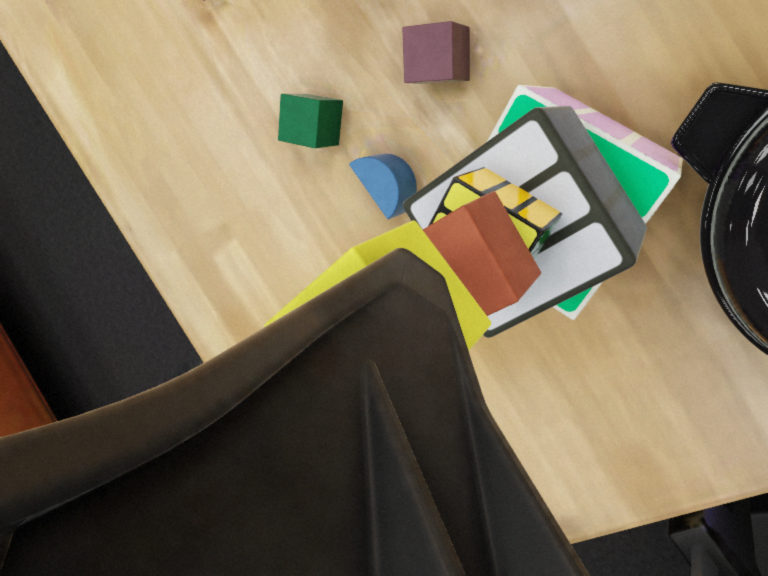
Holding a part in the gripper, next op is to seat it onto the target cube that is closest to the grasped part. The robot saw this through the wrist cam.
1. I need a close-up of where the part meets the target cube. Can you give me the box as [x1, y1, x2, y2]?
[290, 120, 610, 440]
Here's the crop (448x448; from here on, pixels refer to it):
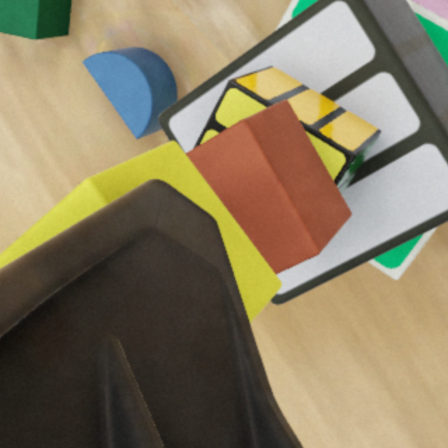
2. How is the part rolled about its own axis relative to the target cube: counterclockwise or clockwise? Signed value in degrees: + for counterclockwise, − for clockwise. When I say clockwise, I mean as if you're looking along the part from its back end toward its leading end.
8
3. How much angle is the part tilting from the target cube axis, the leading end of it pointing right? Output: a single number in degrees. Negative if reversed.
0
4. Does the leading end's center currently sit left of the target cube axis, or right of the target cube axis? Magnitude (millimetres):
right, 0.1 mm
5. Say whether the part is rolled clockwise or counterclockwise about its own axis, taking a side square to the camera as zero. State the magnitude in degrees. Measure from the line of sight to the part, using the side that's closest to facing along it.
0°
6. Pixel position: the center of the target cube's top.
(219, 219)
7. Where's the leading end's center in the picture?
(166, 257)
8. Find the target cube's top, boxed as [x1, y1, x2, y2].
[126, 117, 321, 312]
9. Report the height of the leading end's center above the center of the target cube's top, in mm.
22.4 mm
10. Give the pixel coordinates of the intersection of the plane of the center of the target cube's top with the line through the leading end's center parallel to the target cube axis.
(220, 218)
